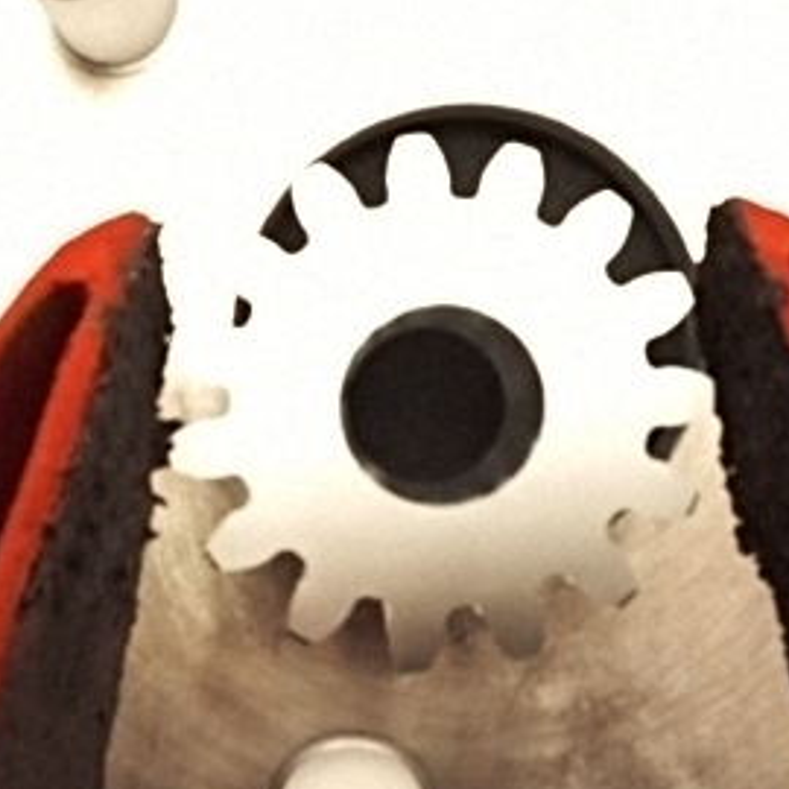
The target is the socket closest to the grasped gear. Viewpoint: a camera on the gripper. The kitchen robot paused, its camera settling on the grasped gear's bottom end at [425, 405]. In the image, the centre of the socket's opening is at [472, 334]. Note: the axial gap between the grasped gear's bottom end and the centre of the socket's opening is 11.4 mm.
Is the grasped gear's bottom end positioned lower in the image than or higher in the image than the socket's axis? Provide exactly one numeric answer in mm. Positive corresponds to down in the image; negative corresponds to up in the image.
7
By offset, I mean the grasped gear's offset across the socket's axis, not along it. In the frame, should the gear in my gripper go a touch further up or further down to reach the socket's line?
up
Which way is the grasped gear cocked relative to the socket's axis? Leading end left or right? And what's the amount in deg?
0 deg
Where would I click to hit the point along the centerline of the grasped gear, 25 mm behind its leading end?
[442, 404]
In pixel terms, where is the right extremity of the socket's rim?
[705, 324]
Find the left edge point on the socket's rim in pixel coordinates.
[231, 334]
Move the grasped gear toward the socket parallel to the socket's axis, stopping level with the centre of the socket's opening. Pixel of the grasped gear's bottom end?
[419, 401]
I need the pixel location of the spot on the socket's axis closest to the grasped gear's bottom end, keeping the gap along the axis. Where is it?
[483, 331]
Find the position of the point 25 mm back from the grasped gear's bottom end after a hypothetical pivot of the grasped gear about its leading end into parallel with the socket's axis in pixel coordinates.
[444, 417]
